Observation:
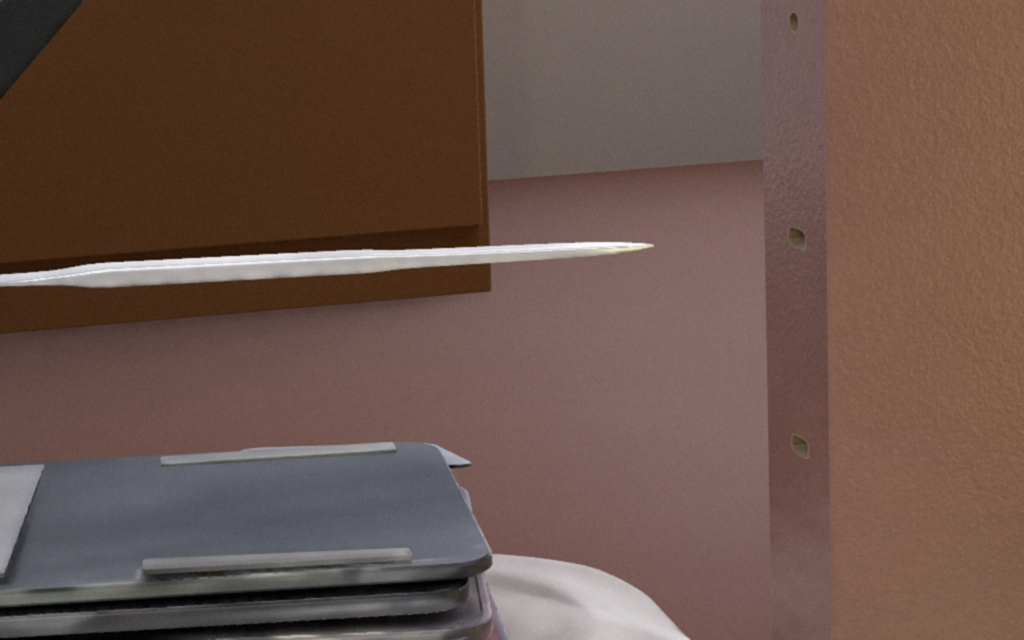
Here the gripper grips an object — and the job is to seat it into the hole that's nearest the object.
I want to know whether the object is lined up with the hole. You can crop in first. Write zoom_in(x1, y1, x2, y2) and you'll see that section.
zoom_in(490, 40, 900, 450)
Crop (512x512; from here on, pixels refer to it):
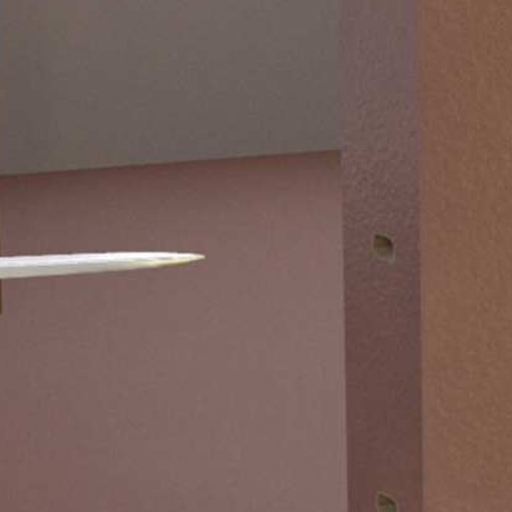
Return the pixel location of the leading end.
(204, 256)
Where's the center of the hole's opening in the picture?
(383, 247)
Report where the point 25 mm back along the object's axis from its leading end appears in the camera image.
(36, 266)
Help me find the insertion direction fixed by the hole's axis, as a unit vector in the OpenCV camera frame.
[0.94, -0.12, 0.32]
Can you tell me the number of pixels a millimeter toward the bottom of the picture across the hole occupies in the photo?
7.1
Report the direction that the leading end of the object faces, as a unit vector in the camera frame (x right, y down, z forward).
[0.93, -0.06, 0.36]
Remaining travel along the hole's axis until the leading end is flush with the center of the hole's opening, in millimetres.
26.2 mm
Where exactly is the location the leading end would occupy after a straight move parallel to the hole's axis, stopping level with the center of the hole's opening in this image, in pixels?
(375, 237)
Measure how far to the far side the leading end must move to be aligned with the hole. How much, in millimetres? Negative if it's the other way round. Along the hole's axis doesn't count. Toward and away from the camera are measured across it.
-2.3
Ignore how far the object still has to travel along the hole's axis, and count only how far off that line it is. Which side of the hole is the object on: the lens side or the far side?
the far side
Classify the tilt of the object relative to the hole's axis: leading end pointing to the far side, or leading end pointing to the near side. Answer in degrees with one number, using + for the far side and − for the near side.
3
